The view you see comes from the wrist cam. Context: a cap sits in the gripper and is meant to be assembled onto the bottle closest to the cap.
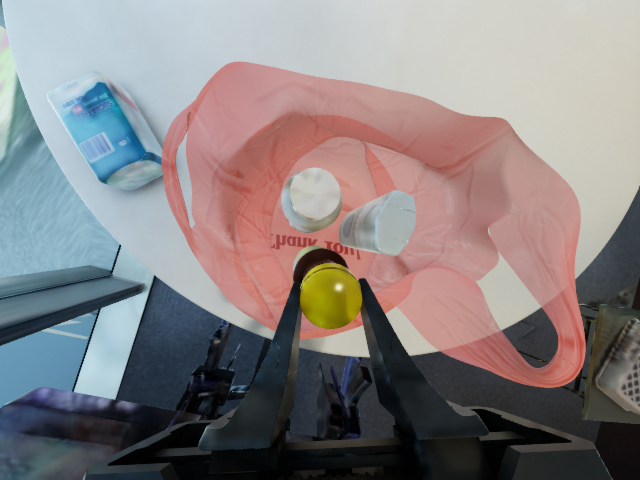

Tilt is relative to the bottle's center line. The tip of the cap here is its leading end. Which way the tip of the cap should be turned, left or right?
It should be turned to the left.
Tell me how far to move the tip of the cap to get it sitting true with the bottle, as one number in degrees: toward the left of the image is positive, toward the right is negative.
6.4°
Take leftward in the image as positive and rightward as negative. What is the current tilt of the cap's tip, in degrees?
-6.4°
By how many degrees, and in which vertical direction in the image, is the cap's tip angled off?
8.6° up
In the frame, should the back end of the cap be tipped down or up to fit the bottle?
up
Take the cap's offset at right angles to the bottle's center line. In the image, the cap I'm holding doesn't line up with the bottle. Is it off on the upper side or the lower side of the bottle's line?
lower
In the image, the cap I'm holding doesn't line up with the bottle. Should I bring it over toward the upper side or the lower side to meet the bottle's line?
upper
